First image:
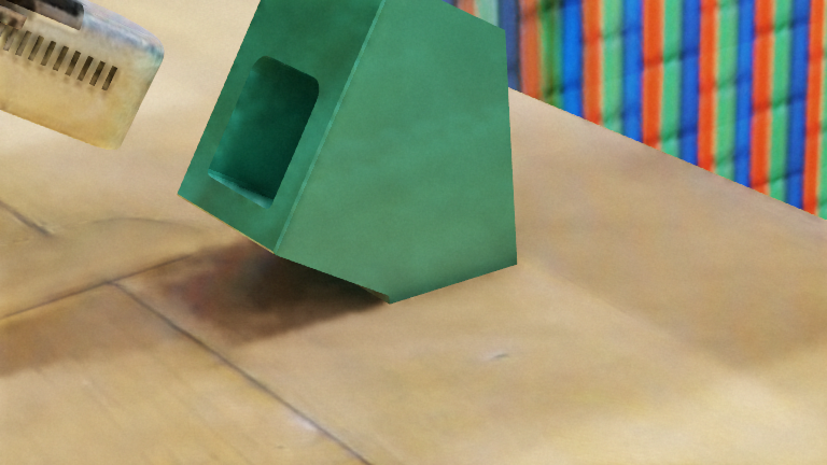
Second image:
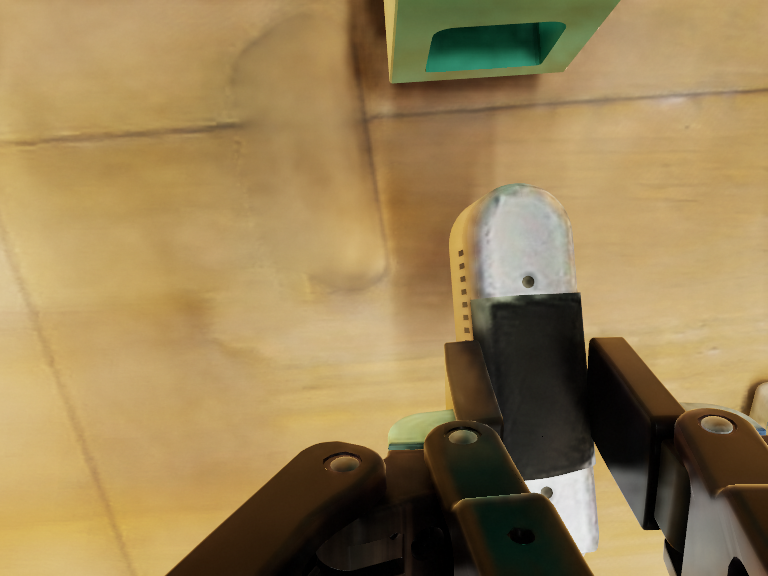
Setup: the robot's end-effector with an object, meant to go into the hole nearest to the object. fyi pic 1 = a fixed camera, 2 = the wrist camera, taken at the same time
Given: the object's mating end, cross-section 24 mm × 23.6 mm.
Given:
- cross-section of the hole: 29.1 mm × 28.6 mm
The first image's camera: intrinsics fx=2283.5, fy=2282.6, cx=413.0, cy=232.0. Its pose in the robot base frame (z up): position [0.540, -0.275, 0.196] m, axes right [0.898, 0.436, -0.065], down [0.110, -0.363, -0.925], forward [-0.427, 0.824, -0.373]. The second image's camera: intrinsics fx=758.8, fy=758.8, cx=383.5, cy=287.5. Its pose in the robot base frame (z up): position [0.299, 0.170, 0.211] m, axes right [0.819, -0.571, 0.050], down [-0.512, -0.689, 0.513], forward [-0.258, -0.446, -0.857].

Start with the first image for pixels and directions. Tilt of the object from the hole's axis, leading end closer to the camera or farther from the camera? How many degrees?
farther, 1 degree
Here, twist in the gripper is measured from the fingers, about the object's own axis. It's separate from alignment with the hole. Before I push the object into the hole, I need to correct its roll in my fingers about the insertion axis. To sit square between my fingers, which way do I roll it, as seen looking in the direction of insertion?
Counterclockwise
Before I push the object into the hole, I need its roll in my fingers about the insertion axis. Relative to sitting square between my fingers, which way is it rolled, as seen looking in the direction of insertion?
Clockwise
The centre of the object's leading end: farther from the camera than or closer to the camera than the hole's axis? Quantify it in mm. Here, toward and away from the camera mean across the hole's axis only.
closer, 1 mm
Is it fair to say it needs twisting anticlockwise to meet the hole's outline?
Yes
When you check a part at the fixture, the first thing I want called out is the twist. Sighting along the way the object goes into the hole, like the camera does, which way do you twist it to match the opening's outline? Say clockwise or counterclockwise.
counterclockwise
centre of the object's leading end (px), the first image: [138, 92]
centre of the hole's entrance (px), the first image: [263, 129]
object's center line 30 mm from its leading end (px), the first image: [13, 42]
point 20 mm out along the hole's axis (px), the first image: [187, 99]
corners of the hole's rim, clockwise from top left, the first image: [258, 51], [325, 82], [269, 211], [205, 174]
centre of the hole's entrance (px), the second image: [491, 48]
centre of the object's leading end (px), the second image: [504, 190]
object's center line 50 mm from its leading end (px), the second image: [523, 410]
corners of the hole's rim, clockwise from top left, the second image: [433, 29], [571, 20], [540, 65], [424, 73]
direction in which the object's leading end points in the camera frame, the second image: [-0.08, -1.00, 0.03]
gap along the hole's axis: 32 mm
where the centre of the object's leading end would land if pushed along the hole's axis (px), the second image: [494, 52]
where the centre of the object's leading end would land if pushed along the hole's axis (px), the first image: [261, 141]
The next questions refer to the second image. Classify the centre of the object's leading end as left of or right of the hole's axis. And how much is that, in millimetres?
0 mm
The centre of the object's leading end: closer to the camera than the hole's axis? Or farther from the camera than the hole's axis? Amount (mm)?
farther, 3 mm
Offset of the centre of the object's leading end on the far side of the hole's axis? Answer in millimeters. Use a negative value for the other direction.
3
